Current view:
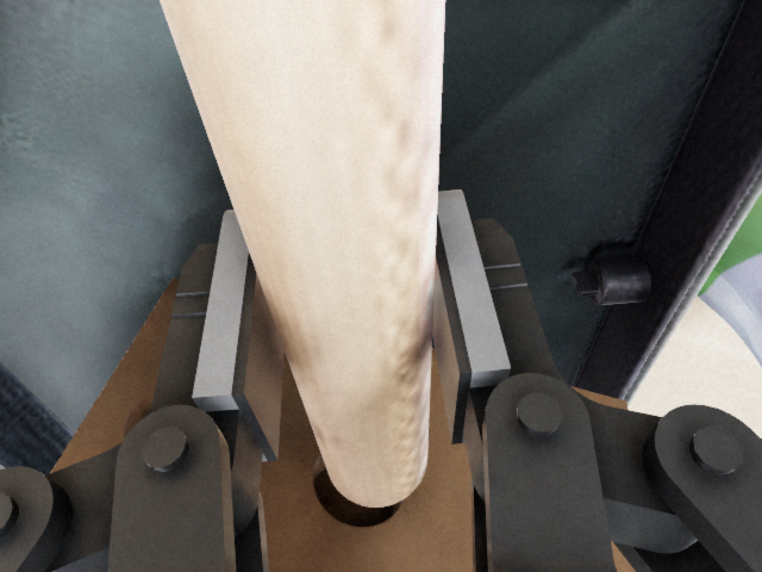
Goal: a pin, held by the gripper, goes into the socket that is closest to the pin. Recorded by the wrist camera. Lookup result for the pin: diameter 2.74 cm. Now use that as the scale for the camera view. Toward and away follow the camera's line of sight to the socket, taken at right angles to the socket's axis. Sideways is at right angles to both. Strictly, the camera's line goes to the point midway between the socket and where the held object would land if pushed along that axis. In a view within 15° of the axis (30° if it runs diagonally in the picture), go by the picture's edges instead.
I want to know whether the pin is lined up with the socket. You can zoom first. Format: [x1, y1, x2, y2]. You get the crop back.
[200, 132, 640, 572]
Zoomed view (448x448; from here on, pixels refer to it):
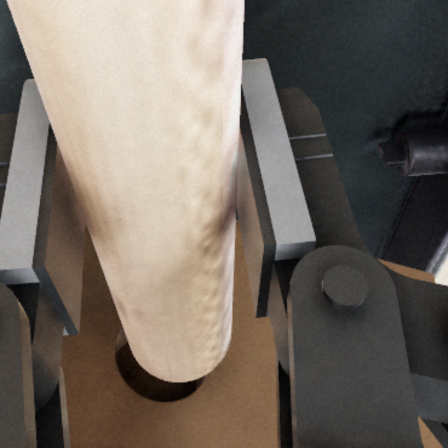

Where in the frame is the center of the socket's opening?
[163, 351]

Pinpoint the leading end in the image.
[179, 330]

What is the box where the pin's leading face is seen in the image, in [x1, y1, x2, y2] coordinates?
[128, 283, 231, 383]

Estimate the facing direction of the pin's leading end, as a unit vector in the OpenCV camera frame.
[0.05, 0.62, 0.78]

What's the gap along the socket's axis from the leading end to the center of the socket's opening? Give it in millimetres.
24.4 mm

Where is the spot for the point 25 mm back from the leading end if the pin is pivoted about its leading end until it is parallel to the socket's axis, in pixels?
[199, 285]

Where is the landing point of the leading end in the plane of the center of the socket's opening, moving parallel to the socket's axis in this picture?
[165, 365]

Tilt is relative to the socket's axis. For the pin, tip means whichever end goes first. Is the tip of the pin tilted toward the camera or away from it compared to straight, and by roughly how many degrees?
Away from the camera, 8°

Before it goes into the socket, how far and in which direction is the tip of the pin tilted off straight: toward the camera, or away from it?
8° away from the camera

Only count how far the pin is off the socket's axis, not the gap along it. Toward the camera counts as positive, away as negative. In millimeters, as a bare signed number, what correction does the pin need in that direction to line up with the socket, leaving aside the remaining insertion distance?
-3.7

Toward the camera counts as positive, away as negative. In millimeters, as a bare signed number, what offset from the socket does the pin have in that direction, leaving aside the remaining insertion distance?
3.7

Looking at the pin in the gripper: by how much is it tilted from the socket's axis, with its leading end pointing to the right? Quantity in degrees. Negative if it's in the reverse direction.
11

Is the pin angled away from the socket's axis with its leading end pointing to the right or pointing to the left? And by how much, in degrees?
Right, 11°

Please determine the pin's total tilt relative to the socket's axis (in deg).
14°
